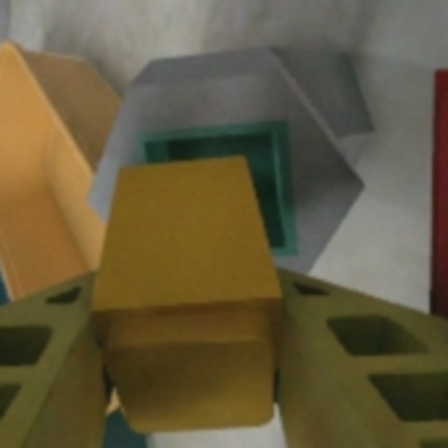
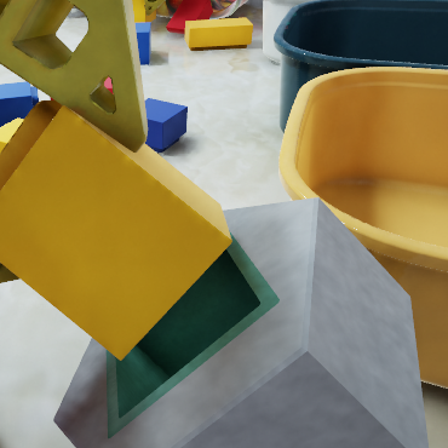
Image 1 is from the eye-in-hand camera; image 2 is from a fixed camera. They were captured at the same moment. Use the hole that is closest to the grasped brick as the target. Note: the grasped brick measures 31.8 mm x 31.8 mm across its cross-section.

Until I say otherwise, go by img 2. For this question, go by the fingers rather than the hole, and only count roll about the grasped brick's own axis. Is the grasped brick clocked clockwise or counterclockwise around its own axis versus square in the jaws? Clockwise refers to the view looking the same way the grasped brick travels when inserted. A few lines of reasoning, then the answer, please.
Across its leading end, its midline runs from [129, 325] to [226, 220]
Square in the fingers, that would run from [130, 323] to [226, 222]
So it's rolled about 5° counterclockwise
Answer: counterclockwise

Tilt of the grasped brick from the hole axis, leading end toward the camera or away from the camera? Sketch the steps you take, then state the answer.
If it were straight, the grasped brick would be seen about 67° from end-on
It's seen about 78° from end-on
Its tail end leans 78 - 67 = 11° away from the camera, so its leading end points toward the camera
Answer: toward

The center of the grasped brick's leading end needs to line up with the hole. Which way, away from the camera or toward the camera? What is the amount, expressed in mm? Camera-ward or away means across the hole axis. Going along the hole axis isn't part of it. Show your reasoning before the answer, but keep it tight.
Img 2: leading end at [175, 275], hole at [173, 316]
Img 1: leading end at [187, 209], hole at [216, 195]
Let g be the gap along the axis, d the offset away from img 2's camera, and s the offset downward in img 2
s ≈ -6.8 mm
In img 2 it looks 5.4 mm out along the axis: 0.9 g + 0.44 d + 0.01 s = 5.4
In img 1 it looks 4.5 mm out along the axis: 0.53 g + 0.77 d - 0.36 s = 4.5
Solving: g = 7.2 mm, d = -2.3 mm
Answer: away, 2.3 mm

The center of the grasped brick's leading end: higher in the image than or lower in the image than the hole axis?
higher

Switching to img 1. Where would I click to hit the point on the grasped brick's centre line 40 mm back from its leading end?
[194, 371]

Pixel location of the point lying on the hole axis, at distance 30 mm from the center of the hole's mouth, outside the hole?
[208, 273]

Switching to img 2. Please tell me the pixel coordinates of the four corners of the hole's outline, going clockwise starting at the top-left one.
[113, 325], [217, 235], [261, 303], [118, 419]

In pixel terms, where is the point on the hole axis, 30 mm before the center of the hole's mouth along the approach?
[76, 225]

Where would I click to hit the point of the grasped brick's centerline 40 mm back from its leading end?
[30, 157]

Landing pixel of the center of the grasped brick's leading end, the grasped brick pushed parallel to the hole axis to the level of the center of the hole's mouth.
[198, 297]

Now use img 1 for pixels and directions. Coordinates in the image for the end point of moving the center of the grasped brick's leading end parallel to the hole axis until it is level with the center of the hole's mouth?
[190, 194]
